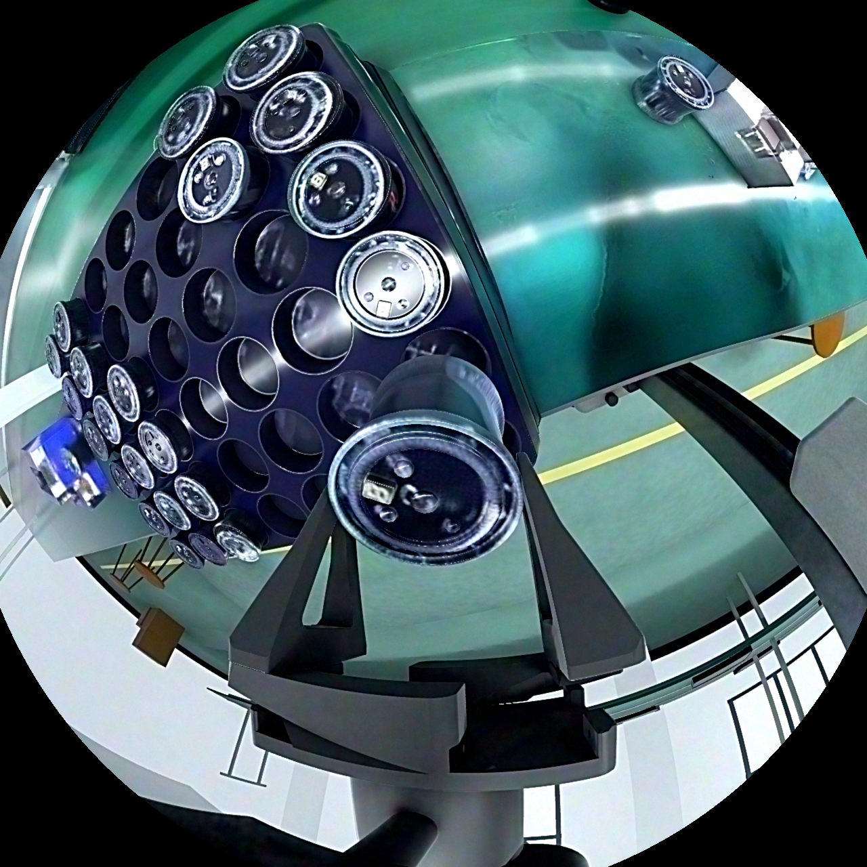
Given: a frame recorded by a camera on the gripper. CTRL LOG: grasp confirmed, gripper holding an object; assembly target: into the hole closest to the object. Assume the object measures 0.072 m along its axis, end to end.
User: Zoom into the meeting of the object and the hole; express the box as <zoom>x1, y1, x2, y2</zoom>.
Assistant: <zoom>320, 320, 600, 600</zoom>
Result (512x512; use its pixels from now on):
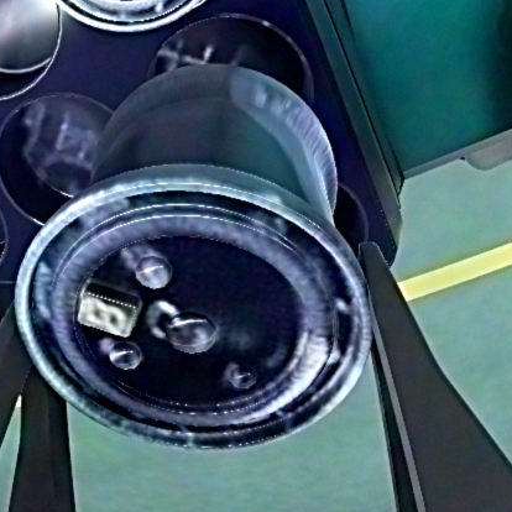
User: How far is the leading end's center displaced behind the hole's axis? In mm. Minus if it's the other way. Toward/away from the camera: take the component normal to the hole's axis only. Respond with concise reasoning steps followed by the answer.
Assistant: Leading end at [215, 176], hole at [226, 97]
Gap along the axis ≈ 87.1 mm
Pushed straight in, it lands at [226, 85]
Its miss has a component of 11.8 px toward the viewer
Scale that way ≈ 2.17 px/mm
Offset = 11.8 / 2.17 = 5.4 mm
So: -5.4
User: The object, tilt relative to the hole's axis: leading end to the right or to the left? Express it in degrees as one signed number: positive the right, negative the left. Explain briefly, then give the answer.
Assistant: Leading end at [215, 176]
50 mm back along its center line: [199, 276]
If it were straight, that would be at [202, 276]
The difference has a component of 3.0 px to the left
At about 4.43 px/mm, that's 3.0 / 4.43 = 0.7 mm
Its back end leans asin(0.7 / 50) = 1° that way, so its leading end points to the right
So: 1
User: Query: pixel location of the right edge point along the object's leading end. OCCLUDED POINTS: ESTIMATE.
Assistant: [330, 191]
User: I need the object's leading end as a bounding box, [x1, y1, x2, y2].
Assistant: [100, 62, 333, 272]
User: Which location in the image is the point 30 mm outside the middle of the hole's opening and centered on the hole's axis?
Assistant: [223, 122]
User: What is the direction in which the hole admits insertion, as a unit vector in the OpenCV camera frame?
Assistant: [0.07, -0.50, 0.86]
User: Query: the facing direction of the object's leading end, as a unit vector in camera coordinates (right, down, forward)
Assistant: [0.08, -0.50, 0.86]
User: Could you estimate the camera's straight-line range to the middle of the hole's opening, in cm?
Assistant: 25.8 cm
